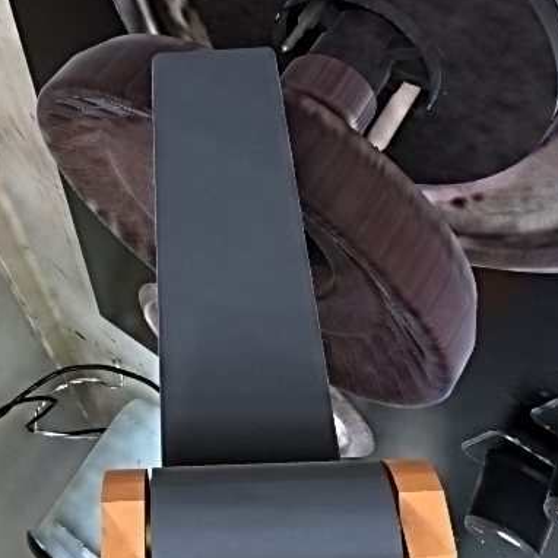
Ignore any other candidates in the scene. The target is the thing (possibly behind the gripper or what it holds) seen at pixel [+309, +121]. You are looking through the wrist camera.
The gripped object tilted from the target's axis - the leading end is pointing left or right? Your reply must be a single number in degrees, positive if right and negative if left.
1

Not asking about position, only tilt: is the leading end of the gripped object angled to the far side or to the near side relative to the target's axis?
near side
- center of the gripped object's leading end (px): (255, 200)
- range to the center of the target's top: 19.6 cm
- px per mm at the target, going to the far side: 2.0
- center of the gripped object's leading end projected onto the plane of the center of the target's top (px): (309, 122)
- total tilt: 4°
